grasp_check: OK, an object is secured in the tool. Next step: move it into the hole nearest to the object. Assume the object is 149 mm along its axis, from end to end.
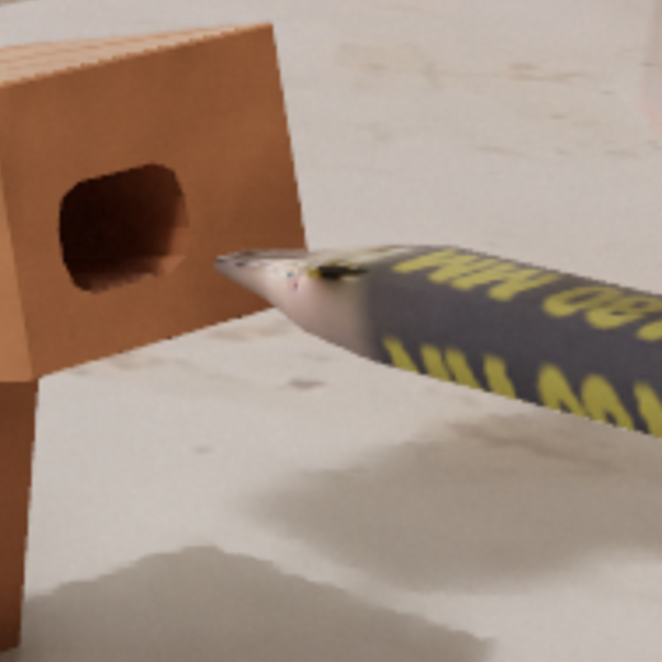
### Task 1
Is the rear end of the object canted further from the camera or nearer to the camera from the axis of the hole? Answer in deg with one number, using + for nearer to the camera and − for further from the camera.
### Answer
-2
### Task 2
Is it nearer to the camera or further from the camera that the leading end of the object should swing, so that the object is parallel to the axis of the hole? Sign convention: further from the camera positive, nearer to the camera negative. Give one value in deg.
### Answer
2
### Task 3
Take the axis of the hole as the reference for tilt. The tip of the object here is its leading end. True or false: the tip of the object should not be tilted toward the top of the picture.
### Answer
True
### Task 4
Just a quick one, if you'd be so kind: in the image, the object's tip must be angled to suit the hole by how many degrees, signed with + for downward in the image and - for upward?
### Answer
+12°
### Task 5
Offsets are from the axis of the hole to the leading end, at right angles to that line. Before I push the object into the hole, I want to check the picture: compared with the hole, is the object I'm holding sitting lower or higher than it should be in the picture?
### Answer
lower
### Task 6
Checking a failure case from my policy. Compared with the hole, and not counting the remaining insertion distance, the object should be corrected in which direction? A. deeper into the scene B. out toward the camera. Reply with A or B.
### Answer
B
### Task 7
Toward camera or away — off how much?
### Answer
8 mm away from the camera.
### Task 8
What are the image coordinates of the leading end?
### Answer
(233, 260)
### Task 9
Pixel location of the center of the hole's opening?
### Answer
(124, 227)
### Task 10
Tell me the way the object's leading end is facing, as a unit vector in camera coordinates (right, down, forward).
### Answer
[-0.61, -0.15, 0.77]
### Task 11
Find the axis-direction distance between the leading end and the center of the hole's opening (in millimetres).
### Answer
4 mm
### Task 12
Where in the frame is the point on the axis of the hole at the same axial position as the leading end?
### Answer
(161, 226)
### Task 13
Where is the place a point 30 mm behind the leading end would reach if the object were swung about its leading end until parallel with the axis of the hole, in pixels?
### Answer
(532, 253)
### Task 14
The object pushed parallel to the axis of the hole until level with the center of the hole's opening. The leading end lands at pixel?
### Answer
(196, 261)
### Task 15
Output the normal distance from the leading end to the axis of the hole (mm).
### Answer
9 mm
